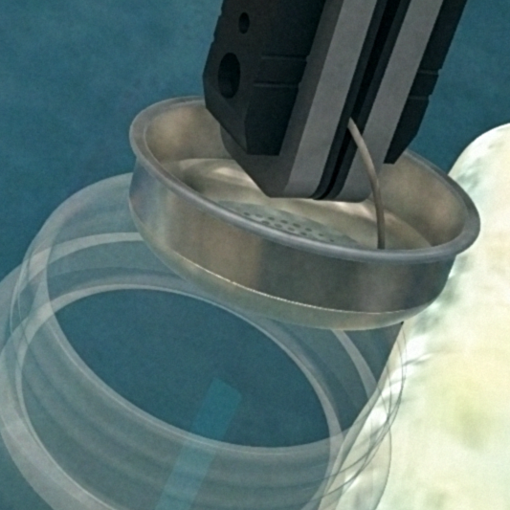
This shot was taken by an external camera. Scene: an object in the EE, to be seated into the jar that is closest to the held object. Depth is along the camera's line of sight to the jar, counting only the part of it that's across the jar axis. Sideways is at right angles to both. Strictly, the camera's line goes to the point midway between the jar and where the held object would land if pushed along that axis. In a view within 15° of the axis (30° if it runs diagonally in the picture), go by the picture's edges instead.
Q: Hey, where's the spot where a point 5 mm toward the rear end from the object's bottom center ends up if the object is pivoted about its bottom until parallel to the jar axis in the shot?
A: [288, 238]
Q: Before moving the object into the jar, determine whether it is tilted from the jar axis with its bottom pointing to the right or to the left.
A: right
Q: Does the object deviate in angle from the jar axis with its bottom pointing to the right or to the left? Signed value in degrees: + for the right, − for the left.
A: 6.7
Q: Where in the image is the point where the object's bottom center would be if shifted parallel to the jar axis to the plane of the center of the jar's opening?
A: [259, 301]
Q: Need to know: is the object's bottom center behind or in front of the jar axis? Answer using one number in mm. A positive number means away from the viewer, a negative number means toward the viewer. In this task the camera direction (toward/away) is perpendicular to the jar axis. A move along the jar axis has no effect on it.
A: 3.5
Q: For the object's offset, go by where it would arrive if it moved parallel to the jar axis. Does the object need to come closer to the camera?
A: Yes.
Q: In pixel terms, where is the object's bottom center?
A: [277, 262]
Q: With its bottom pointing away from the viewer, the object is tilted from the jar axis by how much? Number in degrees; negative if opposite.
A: -16.5
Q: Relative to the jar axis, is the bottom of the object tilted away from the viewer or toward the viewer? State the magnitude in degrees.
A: 16.5° toward
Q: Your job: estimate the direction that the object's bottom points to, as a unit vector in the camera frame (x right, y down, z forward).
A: [-0.23, 0.91, 0.35]
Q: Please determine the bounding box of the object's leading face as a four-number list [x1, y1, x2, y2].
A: [135, 195, 420, 338]
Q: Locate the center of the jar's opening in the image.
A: [222, 301]
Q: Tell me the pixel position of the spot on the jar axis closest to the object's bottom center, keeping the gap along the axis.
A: [239, 262]
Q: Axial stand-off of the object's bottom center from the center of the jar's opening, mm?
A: 8.4 mm
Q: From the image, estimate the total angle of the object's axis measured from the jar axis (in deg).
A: 17.8
